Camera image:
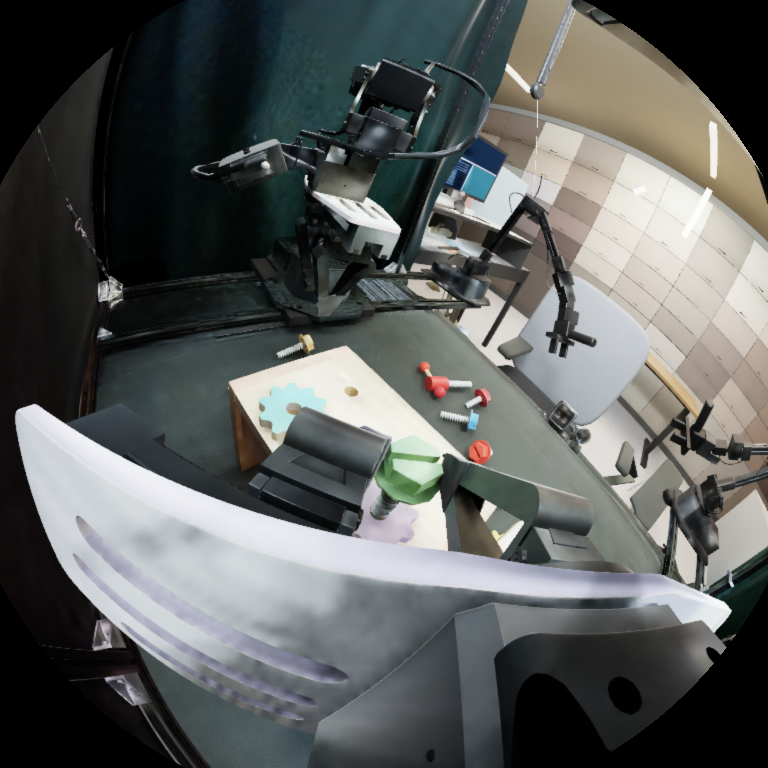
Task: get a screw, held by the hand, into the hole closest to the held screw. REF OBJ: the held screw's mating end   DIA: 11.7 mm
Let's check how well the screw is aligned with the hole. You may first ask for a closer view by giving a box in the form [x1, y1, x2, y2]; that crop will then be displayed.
[340, 460, 440, 560]
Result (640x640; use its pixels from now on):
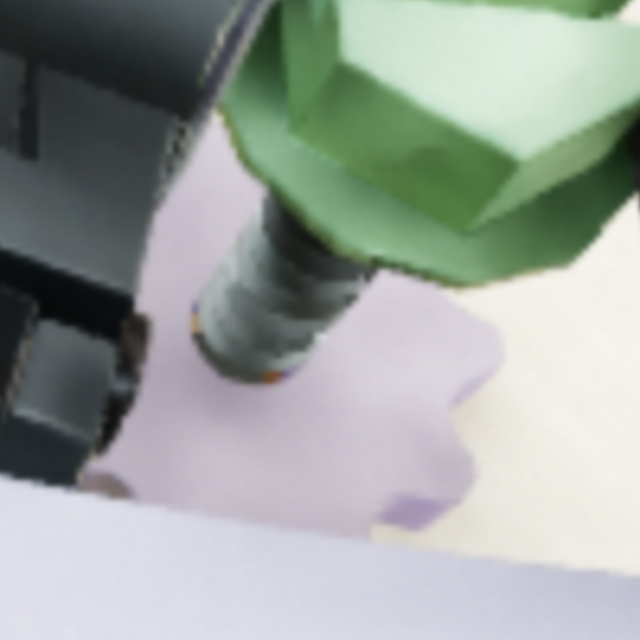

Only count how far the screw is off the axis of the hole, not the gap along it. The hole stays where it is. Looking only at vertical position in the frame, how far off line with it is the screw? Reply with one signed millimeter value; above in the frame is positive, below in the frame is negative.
-2.0 mm

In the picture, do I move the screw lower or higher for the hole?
Move it higher in the picture.

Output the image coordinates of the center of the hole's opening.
[251, 328]

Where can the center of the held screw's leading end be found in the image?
[249, 321]

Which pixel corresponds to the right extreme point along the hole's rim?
[311, 335]

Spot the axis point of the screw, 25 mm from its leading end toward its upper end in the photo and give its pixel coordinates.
[336, 202]

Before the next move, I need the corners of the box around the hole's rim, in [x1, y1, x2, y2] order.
[191, 272, 310, 385]

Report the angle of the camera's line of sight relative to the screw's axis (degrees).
29.6

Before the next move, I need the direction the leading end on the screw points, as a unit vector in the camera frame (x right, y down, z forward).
[-0.30, 0.72, 0.62]

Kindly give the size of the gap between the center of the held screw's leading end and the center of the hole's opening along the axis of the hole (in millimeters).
5.8

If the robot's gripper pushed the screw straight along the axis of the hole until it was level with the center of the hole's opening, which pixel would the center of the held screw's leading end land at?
[231, 344]

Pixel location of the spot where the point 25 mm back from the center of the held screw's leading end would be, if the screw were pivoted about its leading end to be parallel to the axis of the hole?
[337, 206]
